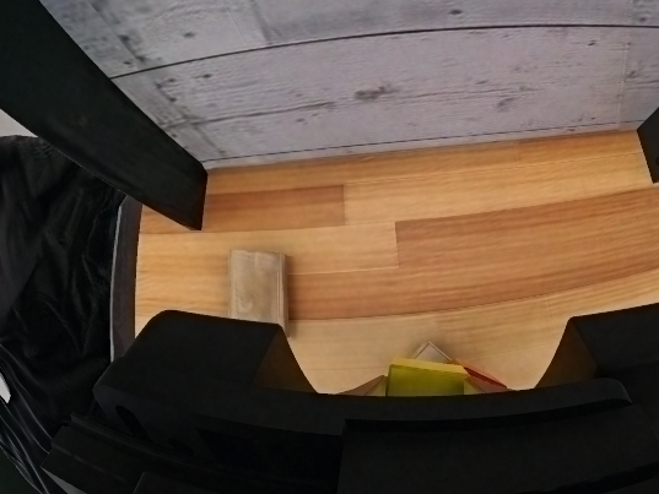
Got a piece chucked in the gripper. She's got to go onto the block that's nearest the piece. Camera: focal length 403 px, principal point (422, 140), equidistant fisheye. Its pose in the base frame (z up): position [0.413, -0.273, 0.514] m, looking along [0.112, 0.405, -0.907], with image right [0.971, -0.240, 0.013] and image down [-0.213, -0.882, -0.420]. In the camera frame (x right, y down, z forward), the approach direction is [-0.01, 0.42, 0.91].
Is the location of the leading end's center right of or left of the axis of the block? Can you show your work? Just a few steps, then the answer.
Leading end at (423, 394), block at (465, 412)
Gap along the axis ≈ 3.6 mm
Pushed straight on, it lands at (423, 392)
Its miss has a component of 41.9 px left
Scale that way ≈ 2.35 px/mm
Offset = 41.9 / 2.35 = 17.8 mm
Final answer: left
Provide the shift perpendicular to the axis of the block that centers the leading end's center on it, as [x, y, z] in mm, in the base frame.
[14.9, -13.9, 0.0]
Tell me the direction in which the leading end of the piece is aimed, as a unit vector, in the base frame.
[0.01, -0.01, -1.00]
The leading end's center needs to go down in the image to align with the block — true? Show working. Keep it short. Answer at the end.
Leading end at (423, 394), block at (465, 412)
Gap along the axis ≈ 3.6 mm
Pushed straight on, it lands at (423, 392)
Its miss has a component of 21.3 px up in the image
Scale that way ≈ 2.14 px/mm
Offset = 21.3 / 2.14 = 10.0 mm
Final answer: yes
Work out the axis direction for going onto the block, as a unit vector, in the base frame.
[0.00, 0.00, -1.00]
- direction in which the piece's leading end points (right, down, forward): [0.00, 0.43, 0.90]
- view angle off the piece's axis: 11°
